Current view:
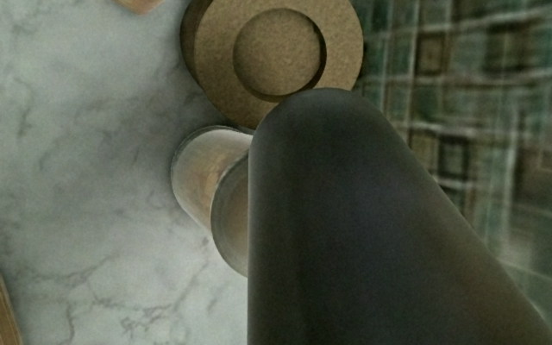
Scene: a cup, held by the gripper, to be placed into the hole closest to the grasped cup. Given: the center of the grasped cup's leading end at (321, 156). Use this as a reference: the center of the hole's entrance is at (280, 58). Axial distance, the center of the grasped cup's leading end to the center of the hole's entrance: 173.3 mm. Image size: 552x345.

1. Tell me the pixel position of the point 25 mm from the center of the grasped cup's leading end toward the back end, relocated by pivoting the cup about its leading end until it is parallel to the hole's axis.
(331, 186)
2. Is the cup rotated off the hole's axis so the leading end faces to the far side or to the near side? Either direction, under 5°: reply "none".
none
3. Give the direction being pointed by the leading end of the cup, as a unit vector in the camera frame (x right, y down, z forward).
[-0.10, -0.53, 0.84]
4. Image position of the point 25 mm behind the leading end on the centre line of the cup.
(331, 185)
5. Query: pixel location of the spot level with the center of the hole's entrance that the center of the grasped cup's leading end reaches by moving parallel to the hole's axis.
(278, 38)
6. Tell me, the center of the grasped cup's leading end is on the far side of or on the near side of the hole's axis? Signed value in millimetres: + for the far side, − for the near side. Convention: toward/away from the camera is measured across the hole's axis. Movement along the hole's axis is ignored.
-15.0
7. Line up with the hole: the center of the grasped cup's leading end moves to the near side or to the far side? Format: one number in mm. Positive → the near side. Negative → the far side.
-15.0
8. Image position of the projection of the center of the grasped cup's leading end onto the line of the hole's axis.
(321, 182)
